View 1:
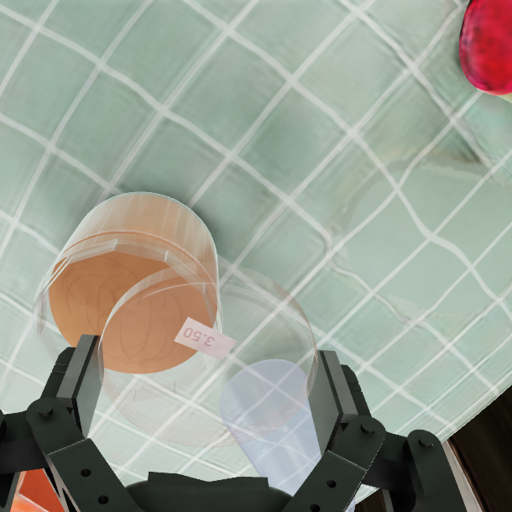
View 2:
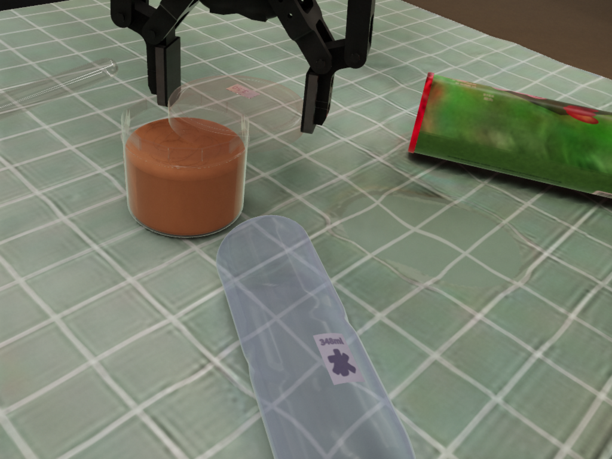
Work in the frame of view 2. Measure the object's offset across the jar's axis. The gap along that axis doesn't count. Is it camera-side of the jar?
Yes.

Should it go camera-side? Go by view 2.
No.

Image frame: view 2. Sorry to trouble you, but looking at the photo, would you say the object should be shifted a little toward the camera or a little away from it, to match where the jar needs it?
away

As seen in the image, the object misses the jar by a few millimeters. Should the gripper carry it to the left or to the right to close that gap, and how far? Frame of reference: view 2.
To the left, 31.3 mm

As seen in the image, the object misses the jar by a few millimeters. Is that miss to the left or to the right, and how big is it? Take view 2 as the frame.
To the right, 31.3 mm
